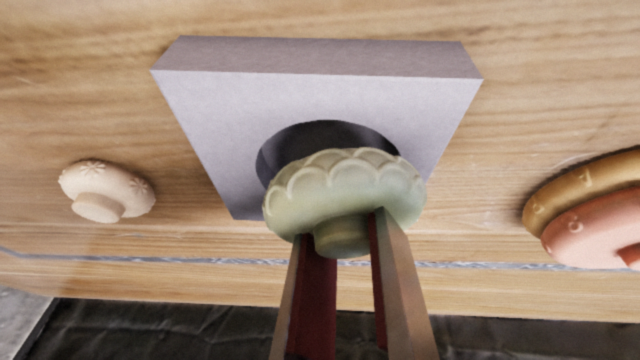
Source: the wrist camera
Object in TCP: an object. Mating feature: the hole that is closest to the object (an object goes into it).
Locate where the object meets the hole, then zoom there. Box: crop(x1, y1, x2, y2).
crop(170, 10, 460, 300)
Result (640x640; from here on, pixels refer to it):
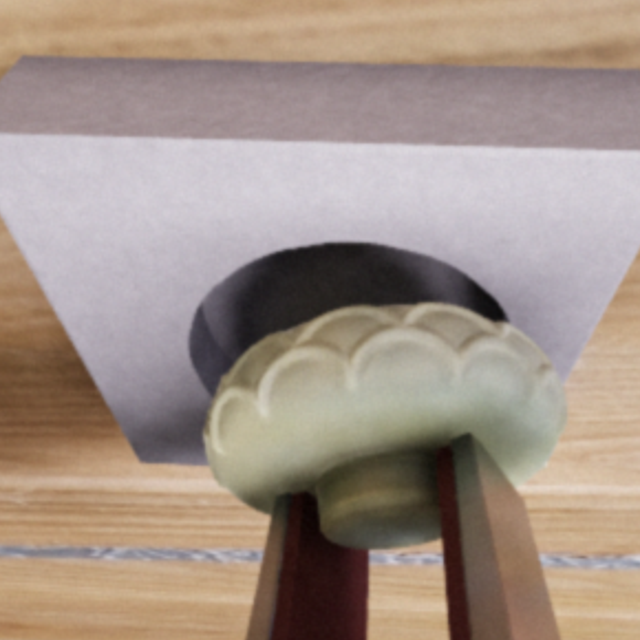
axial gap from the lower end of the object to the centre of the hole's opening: 9 mm
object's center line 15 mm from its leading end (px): (386, 467)
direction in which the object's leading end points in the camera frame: [-0.06, -0.83, 0.55]
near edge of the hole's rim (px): (348, 241)
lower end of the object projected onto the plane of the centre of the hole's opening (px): (377, 364)
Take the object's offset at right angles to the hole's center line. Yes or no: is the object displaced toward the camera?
Yes
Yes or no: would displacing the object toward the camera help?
No
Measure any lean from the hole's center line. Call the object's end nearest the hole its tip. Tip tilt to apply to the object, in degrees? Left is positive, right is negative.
-7°
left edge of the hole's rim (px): (192, 366)
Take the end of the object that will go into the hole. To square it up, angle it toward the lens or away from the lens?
Away from the lens
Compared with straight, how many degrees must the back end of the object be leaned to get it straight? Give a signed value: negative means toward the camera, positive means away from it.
-4°
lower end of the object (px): (377, 399)
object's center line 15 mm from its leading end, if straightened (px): (377, 465)
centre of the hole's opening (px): (349, 369)
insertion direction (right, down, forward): [0.05, -0.79, 0.61]
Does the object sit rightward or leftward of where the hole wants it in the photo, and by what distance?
Rightward, 6 mm
